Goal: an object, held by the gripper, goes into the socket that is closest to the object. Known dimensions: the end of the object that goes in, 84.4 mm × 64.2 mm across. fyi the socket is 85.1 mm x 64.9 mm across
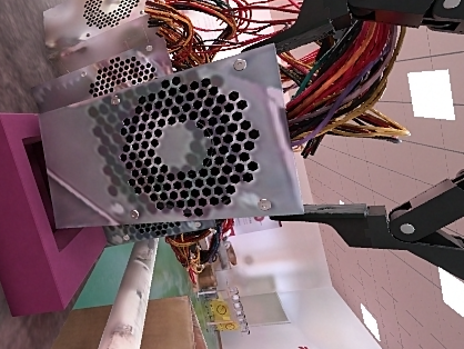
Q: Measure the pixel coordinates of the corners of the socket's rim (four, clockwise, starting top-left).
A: (21, 137), (60, 133), (89, 221), (59, 253)

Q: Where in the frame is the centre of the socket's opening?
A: (60, 186)

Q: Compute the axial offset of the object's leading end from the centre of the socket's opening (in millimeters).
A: 10.8

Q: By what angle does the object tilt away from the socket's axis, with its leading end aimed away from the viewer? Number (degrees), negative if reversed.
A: +11

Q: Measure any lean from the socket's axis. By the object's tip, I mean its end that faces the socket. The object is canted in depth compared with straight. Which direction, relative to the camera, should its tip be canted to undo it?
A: Toward the camera

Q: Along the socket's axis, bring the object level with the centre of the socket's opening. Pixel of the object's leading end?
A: (60, 171)

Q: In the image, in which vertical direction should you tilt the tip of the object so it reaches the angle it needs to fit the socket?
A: Down

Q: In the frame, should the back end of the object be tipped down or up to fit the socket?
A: up

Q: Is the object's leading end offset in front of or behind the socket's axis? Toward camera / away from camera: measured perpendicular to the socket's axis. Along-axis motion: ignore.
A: behind

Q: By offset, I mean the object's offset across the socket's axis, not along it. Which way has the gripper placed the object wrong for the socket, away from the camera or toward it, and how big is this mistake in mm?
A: Away from the camera, 7.9 mm.

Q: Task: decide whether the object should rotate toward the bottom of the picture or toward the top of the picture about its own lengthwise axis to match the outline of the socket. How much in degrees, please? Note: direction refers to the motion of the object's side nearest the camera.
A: 7° down

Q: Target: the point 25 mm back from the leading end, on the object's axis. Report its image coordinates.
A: (98, 163)

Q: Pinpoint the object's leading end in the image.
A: (72, 168)
